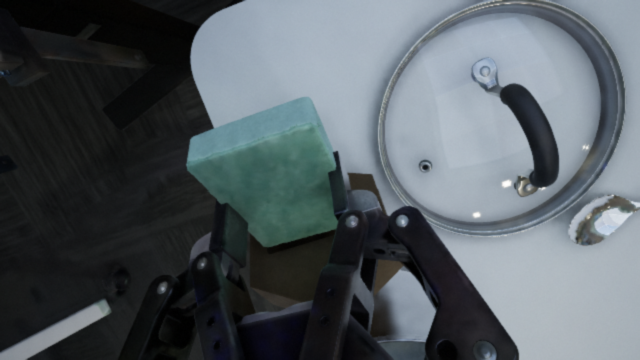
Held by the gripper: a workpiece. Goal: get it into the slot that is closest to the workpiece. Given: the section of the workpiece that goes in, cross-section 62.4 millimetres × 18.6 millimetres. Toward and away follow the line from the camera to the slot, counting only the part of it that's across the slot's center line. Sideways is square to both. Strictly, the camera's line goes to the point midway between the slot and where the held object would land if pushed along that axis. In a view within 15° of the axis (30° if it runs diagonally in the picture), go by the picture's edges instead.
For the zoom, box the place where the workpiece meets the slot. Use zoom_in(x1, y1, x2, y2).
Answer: zoom_in(150, 70, 380, 300)
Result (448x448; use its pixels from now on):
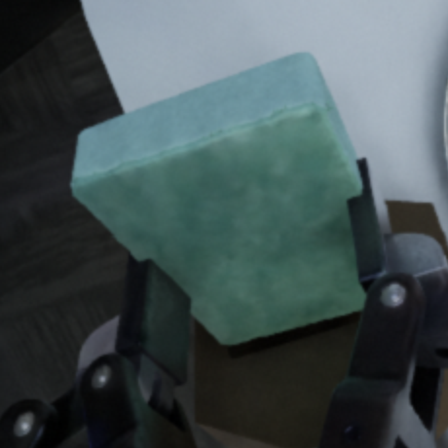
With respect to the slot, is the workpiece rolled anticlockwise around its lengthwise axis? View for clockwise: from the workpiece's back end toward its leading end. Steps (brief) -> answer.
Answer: Across its leading end, its midline runs from (231, 326) to (401, 277)
Matched to the slot, that would run from (231, 329) to (400, 274)
So it's rolled about 2° clockwise
Final answer: no
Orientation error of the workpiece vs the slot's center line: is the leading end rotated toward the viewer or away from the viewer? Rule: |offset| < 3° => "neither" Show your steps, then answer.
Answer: If it were straight, the workpiece would be seen about 38° from end-on
It's seen about 37° from end-on
Its back end leans 38 - 37 = 1° toward the viewer, so its leading end points away from the viewer
Final answer: neither
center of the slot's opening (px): (318, 306)
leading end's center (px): (314, 302)
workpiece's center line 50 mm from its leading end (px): (247, 205)
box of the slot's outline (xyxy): [228, 255, 418, 356]
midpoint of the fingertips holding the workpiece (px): (261, 209)
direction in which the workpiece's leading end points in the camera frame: [0.32, 0.59, 0.74]
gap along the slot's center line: 5.1 mm
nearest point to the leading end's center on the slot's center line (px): (313, 298)
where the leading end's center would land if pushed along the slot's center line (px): (320, 310)
